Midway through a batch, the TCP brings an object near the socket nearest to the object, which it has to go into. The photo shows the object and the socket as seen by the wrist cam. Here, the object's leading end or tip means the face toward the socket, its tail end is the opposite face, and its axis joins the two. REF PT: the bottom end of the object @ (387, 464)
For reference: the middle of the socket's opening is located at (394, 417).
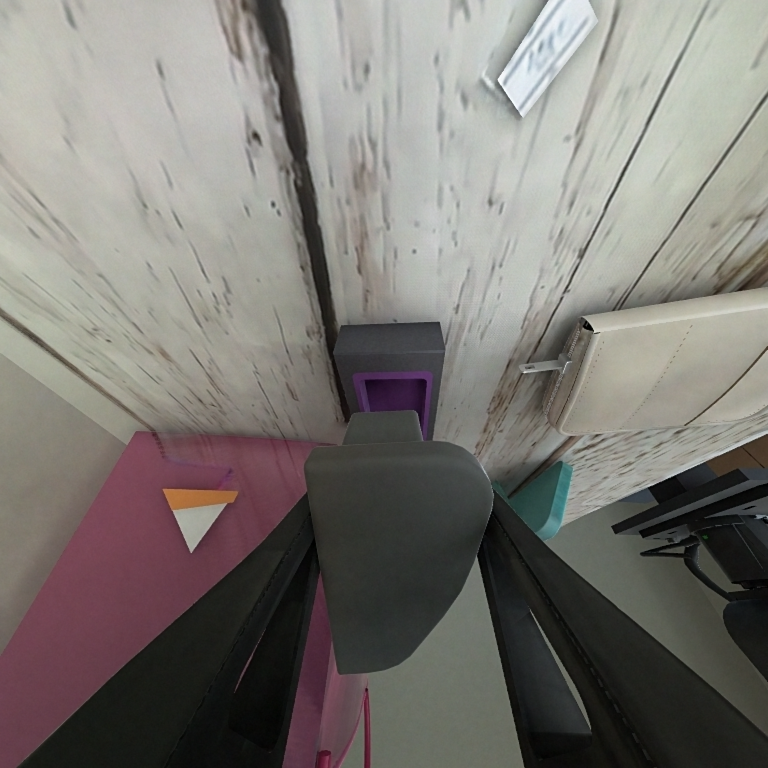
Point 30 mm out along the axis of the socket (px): (394, 460)
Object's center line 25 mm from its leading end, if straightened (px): (386, 511)
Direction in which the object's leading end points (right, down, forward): [0.03, -0.35, 0.94]
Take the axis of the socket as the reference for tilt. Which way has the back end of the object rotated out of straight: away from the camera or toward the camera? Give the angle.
Toward the camera, 26°
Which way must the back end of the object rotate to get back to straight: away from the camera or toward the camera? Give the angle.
Away from the camera, 26°
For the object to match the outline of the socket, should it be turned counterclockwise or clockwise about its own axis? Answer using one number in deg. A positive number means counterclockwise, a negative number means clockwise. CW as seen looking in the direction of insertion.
-1
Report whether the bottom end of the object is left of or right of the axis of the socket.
Left
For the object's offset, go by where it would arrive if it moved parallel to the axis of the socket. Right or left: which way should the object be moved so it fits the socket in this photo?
right
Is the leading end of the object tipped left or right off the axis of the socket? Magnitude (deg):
1 degree left
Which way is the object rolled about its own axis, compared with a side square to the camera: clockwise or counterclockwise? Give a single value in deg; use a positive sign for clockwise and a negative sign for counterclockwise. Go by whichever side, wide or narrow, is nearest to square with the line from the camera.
-5
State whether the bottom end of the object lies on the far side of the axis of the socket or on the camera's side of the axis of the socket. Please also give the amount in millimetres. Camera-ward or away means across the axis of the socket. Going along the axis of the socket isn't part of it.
0.0 mm
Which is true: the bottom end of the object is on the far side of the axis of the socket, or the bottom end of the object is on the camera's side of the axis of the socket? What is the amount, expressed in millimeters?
0.0 mm
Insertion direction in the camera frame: [0.04, -0.73, 0.69]
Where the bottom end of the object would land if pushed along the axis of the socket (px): (389, 417)
